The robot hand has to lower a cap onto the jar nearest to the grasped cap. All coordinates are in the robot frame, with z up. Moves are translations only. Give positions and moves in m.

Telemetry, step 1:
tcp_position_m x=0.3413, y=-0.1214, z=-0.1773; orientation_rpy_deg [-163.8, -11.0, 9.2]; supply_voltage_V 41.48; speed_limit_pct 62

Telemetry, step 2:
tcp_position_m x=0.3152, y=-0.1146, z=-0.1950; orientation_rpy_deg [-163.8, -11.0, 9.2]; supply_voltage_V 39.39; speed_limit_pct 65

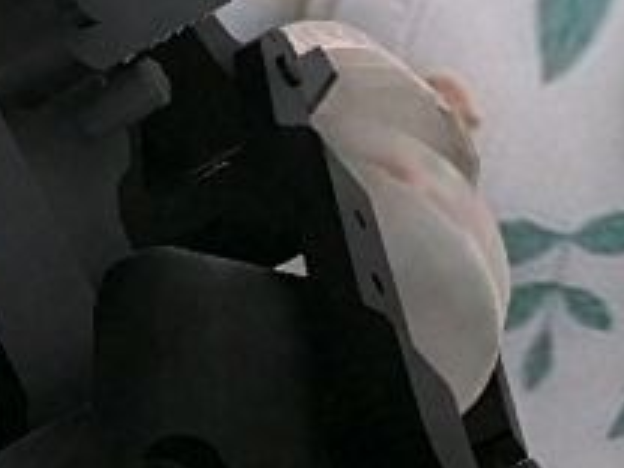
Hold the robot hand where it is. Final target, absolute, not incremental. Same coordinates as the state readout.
x=0.3152, y=-0.1146, z=-0.1950
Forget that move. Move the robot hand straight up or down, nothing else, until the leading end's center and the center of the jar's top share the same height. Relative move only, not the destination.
x=0.0000, y=0.0000, z=-0.0315
